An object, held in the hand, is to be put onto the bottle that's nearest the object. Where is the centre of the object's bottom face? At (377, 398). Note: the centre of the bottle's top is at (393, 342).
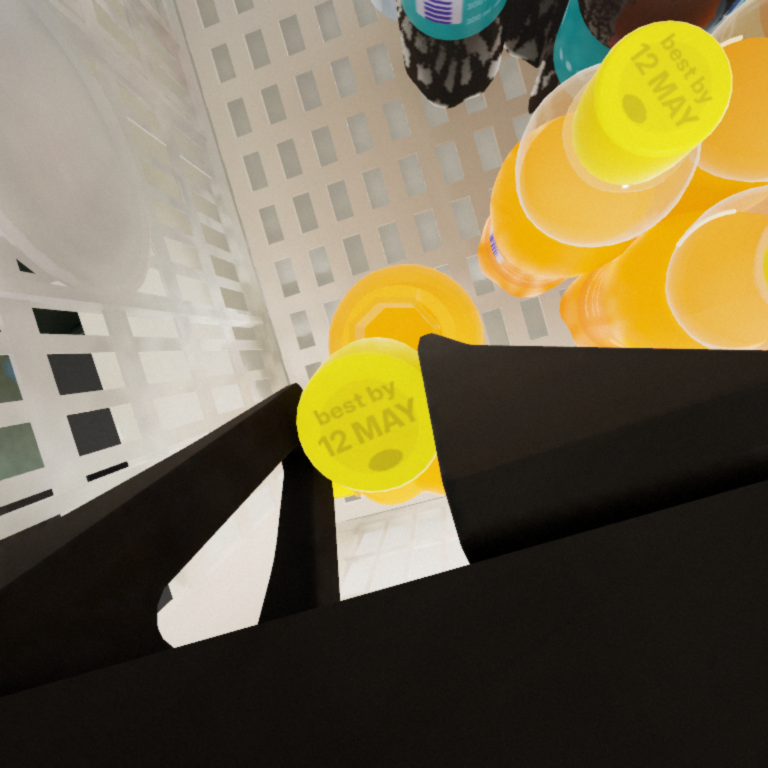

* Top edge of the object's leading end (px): (376, 336)
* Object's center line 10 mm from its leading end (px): (373, 412)
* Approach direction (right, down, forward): [0.12, -0.08, 0.99]
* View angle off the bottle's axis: 6 degrees
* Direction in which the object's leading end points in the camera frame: [0.08, -0.25, 0.97]
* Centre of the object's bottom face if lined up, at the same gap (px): (389, 342)
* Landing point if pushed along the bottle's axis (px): (382, 394)
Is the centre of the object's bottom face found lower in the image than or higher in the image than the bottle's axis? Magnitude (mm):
12.5 mm lower
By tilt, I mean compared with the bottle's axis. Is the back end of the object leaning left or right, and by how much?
Right, 3°
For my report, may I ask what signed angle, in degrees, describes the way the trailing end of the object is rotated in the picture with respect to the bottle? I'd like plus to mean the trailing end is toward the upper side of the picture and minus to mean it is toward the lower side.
-10°
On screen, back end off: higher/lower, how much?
Lower, 10°
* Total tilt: 10 degrees
